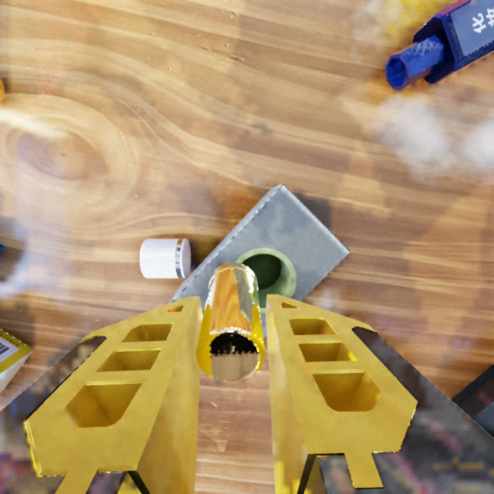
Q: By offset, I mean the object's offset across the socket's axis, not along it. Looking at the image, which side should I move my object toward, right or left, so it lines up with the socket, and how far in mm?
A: Right, 13.3 mm

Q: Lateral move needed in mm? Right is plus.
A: 13.3 mm

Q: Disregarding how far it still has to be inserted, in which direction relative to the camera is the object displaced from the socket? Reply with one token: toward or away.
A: toward

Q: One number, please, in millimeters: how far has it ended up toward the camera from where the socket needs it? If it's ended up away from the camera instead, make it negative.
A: +2.5 mm

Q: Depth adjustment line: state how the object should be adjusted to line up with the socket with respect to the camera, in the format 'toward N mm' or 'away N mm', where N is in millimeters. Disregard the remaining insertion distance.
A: away 2.5 mm

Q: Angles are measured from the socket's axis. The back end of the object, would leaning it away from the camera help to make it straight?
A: No

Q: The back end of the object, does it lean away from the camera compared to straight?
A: Yes

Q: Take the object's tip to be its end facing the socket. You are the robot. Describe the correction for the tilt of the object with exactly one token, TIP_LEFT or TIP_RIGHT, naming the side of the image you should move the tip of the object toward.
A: TIP_LEFT

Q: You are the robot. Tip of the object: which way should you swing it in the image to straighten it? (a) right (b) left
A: b
